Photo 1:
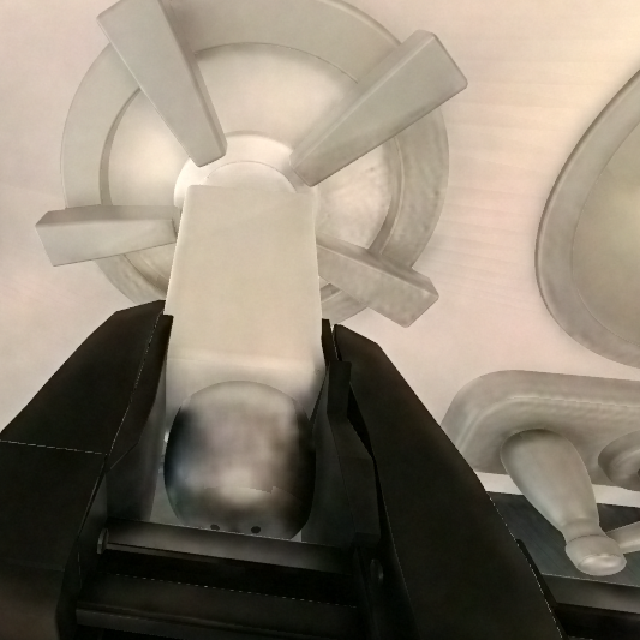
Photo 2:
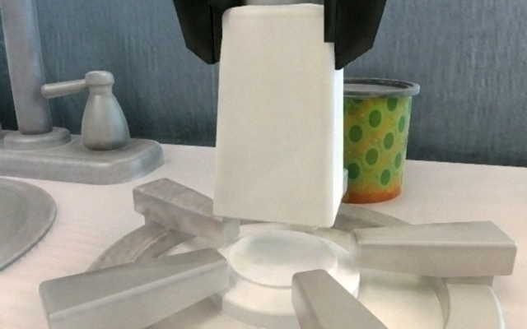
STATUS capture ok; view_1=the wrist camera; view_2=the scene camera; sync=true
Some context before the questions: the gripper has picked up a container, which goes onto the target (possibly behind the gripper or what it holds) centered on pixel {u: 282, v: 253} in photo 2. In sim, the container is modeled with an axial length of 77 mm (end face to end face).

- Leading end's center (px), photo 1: (243, 239)
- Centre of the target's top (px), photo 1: (245, 212)
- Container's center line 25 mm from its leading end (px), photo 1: (240, 297)
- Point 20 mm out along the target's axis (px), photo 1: (243, 244)
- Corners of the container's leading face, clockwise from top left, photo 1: (186, 182), (313, 193), (293, 288), (185, 278)
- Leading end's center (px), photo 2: (282, 203)
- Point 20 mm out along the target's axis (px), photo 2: (283, 197)
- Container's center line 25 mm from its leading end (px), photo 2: (284, 124)
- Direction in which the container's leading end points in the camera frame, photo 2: [-0.01, 0.97, 0.24]
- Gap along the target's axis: 18 mm
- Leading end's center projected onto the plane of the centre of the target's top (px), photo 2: (282, 254)
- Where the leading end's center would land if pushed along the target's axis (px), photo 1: (245, 211)
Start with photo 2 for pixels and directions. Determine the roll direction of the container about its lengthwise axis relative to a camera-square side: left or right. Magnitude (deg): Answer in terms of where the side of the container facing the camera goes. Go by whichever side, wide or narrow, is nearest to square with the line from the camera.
12° left
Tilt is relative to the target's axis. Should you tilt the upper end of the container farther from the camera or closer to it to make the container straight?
closer
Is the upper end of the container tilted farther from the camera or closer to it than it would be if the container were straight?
farther
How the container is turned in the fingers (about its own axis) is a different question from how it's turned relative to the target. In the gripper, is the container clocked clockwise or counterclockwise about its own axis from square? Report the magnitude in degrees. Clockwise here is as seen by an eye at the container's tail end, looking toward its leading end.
1° counterclockwise
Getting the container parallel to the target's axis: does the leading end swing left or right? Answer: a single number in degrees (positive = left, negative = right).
0
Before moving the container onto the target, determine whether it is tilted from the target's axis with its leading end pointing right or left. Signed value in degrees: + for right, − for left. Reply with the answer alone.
0
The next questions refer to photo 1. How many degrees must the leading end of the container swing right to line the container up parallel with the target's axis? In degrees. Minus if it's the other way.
0
